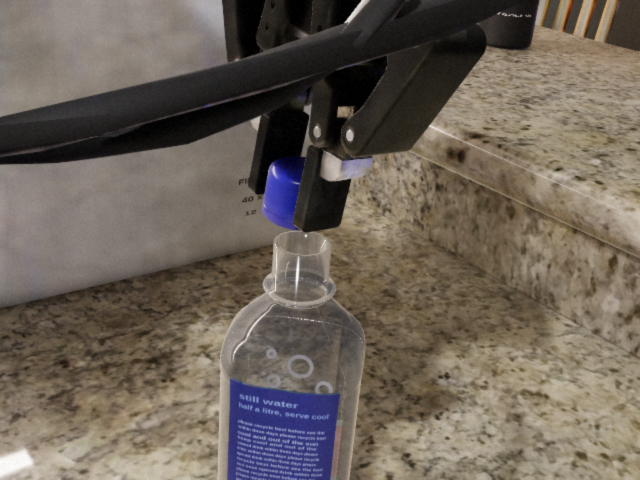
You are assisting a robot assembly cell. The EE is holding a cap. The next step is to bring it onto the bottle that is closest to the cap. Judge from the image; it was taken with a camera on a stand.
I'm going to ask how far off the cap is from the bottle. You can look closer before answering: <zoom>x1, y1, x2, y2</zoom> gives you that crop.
<zoom>210, 160, 350, 300</zoom>
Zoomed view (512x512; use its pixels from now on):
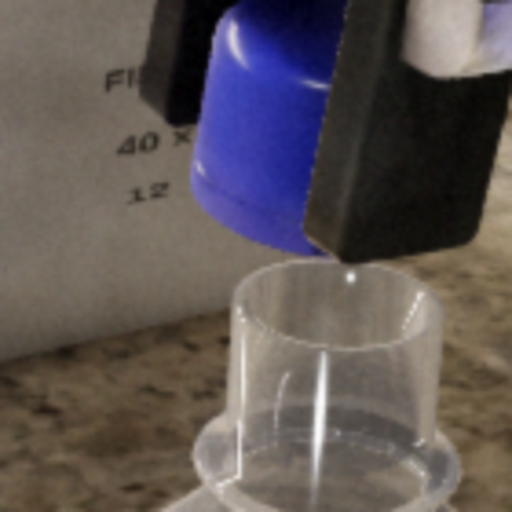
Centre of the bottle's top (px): [339, 305]
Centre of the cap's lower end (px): [315, 198]
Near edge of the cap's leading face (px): [310, 258]
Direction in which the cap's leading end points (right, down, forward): [-0.17, 0.86, 0.47]
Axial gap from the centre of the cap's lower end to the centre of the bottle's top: 9.2 mm
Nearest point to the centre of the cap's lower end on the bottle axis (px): [344, 235]
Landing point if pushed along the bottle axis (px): [311, 267]

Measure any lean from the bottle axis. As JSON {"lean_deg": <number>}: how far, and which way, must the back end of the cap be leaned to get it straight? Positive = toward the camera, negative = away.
{"lean_deg": -2.6}

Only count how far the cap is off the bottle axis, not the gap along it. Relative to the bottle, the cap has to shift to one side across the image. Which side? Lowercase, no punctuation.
right

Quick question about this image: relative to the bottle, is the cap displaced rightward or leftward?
It's displaced leftward.

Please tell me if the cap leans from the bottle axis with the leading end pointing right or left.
Left

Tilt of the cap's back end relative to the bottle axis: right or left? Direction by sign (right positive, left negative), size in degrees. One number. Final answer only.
5.4

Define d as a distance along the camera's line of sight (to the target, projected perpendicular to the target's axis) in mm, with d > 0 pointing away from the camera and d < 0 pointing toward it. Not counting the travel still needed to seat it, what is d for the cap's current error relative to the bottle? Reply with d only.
9.7

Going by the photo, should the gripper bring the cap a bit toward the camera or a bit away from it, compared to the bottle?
A bit toward the camera, 9.7 mm.
